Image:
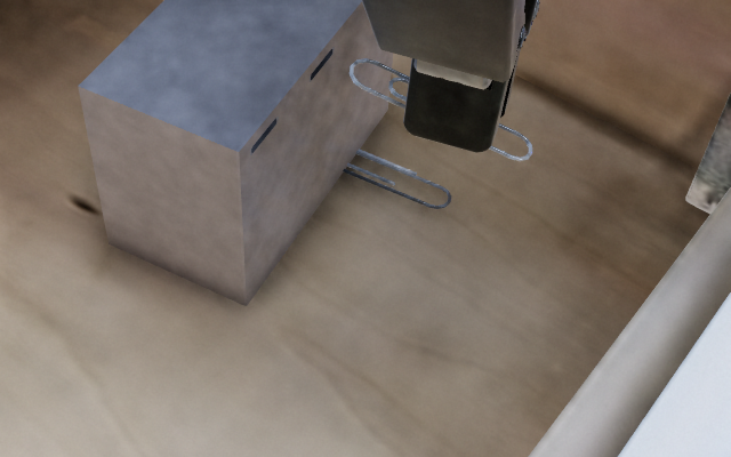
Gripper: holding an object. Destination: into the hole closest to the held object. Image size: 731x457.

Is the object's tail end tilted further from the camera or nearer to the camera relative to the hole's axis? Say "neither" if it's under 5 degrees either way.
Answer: further
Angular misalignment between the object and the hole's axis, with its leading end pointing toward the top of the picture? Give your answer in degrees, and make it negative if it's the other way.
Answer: 4
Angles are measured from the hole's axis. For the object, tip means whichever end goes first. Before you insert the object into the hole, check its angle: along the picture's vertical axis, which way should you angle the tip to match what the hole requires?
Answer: Down
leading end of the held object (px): [350, 65]
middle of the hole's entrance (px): [321, 64]
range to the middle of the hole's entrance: 28.0 cm
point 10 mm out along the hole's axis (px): [358, 78]
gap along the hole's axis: 7.3 mm
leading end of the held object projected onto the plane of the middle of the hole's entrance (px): [323, 55]
